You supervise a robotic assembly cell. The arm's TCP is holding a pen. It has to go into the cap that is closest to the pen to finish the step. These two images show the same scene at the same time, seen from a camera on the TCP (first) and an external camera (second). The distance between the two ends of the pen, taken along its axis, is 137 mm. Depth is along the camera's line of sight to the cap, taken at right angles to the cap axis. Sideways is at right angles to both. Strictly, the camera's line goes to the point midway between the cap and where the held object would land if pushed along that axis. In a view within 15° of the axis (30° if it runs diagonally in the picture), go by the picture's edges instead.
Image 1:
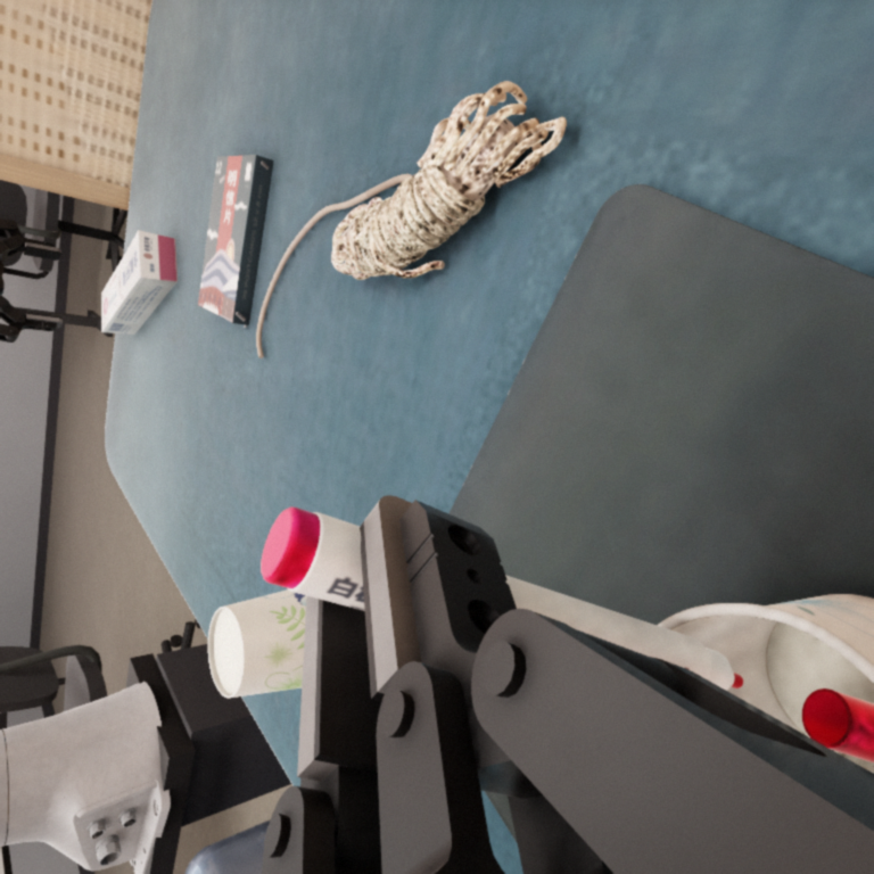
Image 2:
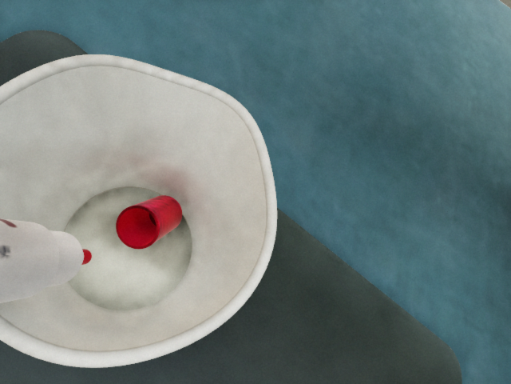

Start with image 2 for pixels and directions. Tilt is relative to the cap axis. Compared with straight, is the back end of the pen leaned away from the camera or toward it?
Toward the camera
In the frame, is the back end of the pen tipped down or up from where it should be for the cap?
up
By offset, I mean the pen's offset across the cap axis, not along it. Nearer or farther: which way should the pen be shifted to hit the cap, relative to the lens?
Nearer
